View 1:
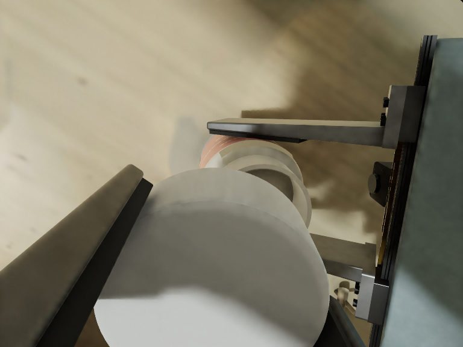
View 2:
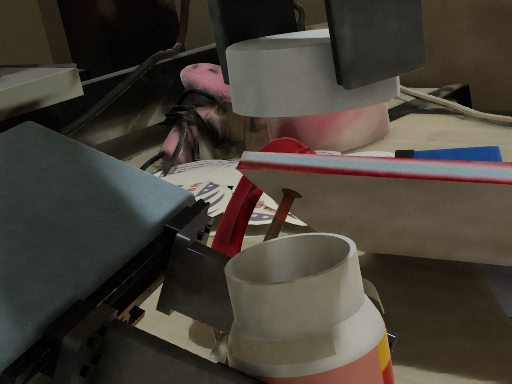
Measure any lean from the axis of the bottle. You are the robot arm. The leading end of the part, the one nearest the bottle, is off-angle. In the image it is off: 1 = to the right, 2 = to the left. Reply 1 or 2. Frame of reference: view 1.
1
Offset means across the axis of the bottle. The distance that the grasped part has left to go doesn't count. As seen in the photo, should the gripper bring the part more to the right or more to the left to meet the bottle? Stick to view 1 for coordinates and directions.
It should bring it more to the right.
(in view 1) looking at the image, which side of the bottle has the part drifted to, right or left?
left
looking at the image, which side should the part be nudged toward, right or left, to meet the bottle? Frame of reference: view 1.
right
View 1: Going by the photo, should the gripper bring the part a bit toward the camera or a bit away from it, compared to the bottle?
A bit away from the camera, 16 mm.
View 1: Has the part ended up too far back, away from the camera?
No
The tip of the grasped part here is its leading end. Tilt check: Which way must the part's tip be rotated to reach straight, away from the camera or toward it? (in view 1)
The tip must be rotated 2.4° away from the camera.
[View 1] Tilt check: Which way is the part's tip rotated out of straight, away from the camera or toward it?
The tip is rotated 2.4° toward the camera.
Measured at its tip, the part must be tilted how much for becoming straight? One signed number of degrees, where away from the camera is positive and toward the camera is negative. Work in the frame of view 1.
+2.4°
